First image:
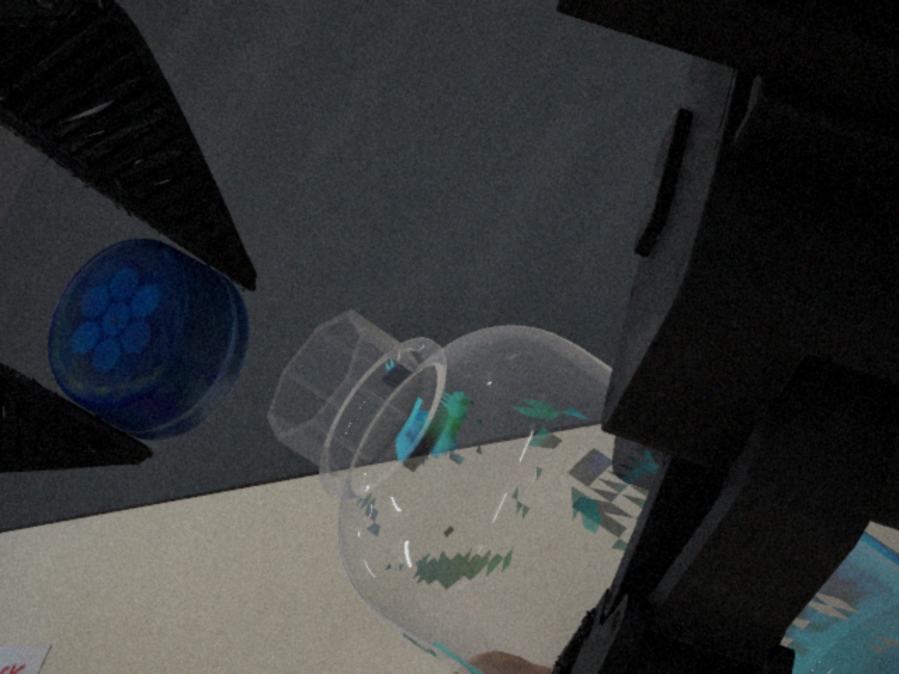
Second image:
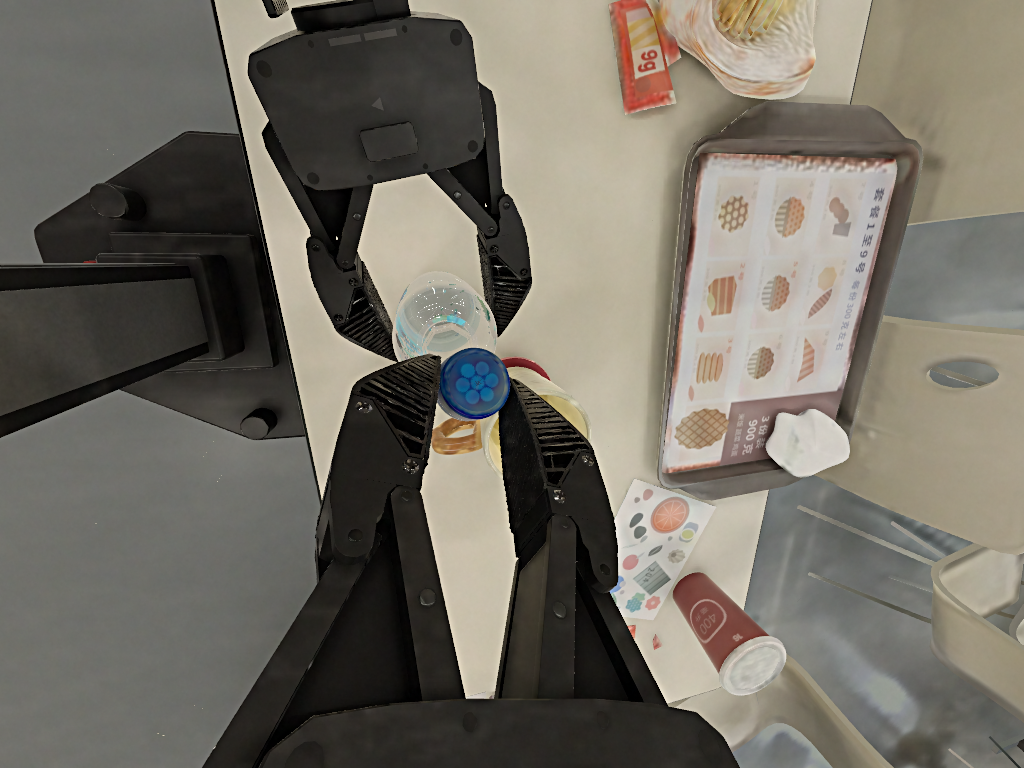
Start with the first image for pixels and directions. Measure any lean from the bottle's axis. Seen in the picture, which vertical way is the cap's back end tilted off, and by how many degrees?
Down, 2°
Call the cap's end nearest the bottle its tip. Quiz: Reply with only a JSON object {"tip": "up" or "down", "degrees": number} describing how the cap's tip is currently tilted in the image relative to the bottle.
{"tip": "up", "degrees": 2}
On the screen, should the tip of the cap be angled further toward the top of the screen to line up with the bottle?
No
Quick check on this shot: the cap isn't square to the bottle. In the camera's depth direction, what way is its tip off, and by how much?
Away from the camera, 25°
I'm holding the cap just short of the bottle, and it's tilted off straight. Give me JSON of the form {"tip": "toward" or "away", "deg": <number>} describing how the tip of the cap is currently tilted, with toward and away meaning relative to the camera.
{"tip": "away", "deg": 25}
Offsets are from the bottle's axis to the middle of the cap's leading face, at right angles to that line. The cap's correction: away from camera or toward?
Toward the camera.
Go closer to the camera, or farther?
Closer.
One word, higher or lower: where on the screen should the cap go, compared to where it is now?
higher
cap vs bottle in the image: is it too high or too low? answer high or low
low
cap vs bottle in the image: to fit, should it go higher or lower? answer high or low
high
